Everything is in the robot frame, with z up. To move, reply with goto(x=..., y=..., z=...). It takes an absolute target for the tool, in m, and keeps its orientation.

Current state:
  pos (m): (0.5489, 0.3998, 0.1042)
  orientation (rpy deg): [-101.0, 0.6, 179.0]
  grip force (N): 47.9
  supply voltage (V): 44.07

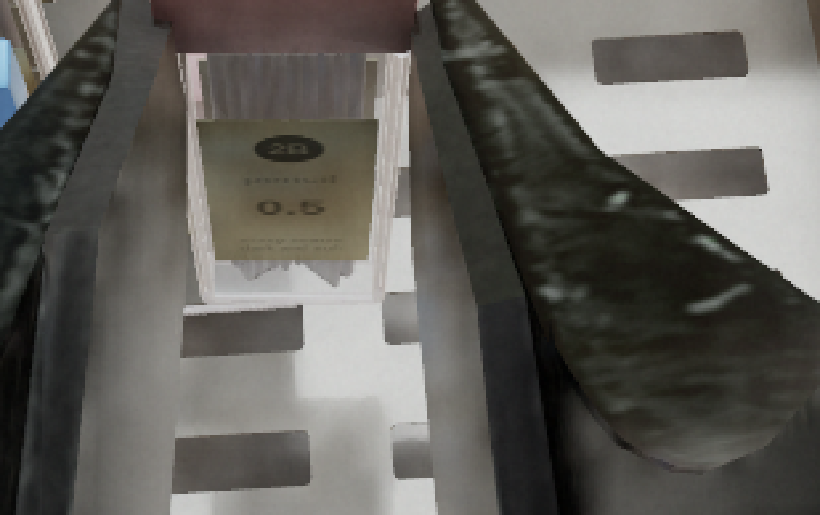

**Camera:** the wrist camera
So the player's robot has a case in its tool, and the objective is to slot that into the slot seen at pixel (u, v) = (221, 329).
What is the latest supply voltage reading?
44.07 V
